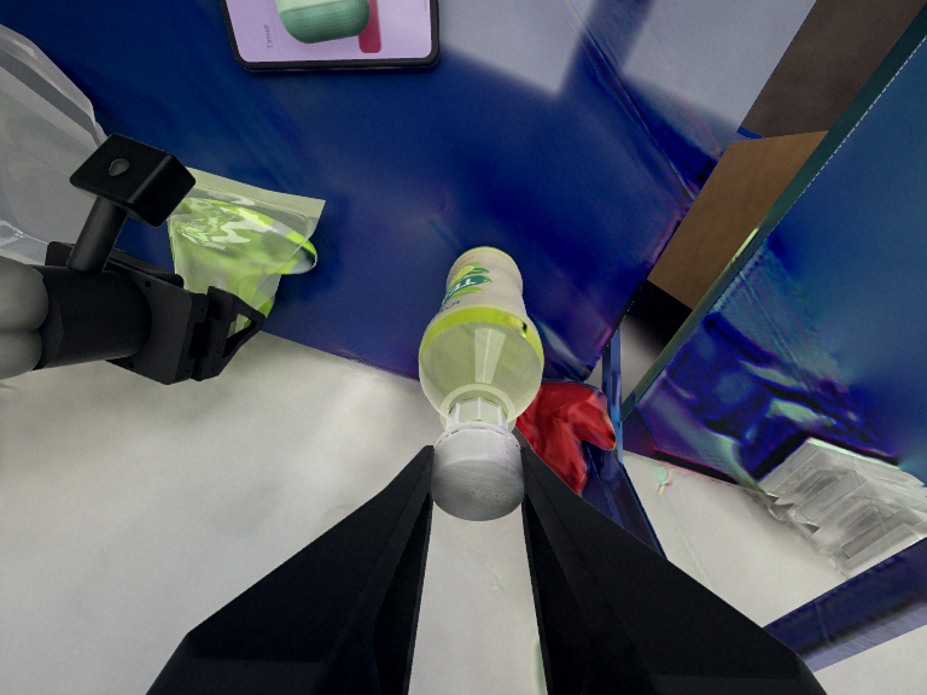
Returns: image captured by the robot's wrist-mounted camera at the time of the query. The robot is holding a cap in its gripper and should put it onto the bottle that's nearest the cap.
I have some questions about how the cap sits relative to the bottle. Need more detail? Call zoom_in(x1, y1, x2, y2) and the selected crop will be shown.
zoom_in(410, 380, 540, 510)
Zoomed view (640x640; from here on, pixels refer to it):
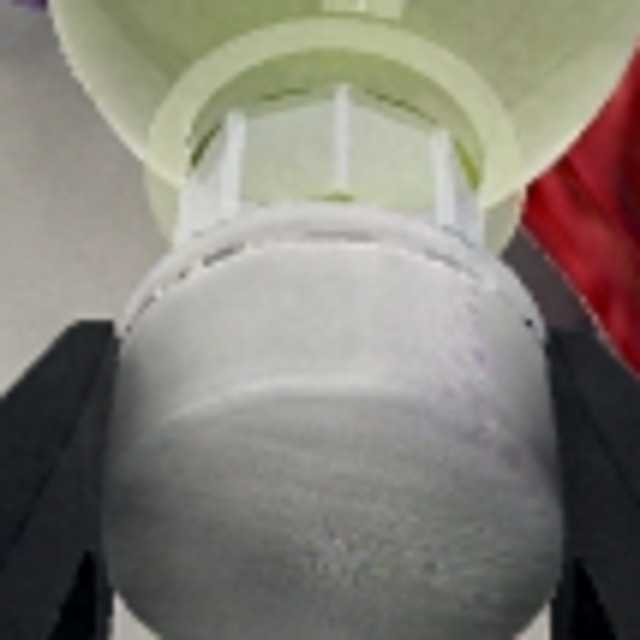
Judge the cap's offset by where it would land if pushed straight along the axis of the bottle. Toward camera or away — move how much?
1.9 mm away from the camera.
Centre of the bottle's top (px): [329, 302]
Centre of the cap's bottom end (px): [332, 364]
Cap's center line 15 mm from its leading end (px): [330, 542]
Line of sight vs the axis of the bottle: 44.3°
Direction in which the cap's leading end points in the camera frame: [0.05, -0.48, 0.88]
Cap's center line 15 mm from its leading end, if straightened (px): [327, 541]
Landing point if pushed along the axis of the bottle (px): [334, 284]
